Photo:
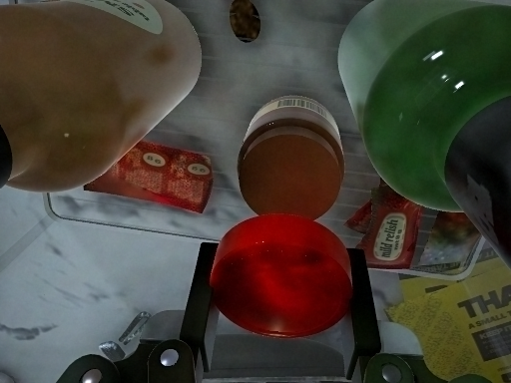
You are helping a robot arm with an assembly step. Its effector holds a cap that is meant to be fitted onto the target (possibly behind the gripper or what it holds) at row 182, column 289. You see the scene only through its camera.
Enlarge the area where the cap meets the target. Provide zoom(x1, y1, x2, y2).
zoom(160, 93, 450, 383)
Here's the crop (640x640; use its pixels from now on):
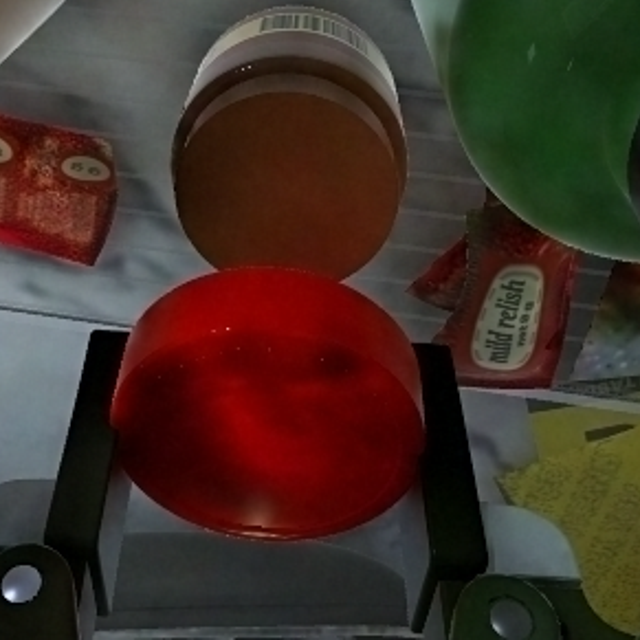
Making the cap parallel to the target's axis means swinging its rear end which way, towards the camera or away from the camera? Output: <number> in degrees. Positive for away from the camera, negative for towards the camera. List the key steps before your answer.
If it were straight, the cap would be seen about 38° from end-on
It's seen about 45° from end-on
Its rear end leans 45 - 38 = 7° away from the camera, so its leading end points towards the camera
Final answer: -7
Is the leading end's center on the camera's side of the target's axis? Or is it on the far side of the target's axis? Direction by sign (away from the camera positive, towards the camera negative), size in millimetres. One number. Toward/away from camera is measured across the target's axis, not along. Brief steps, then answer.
Leading end at [269, 381], target at [285, 197]
Gap along the axis ≈ 34.2 mm
Pushed straight on, it lands at [279, 266]
Its miss has a component of 68.9 px away from the camera
Scale that way ≈ 4.87 px/mm
Offset = 68.9 / 4.87 = 14.1 mm
Final answer: 14.1
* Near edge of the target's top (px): [294, 90]
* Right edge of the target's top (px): [398, 207]
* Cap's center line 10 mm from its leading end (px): [265, 432]
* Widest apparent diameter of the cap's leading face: 297 px
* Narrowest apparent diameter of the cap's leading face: 211 px
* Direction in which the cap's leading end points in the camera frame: [0.11, -0.57, 0.81]
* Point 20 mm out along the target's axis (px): [279, 253]
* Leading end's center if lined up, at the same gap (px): [275, 302]
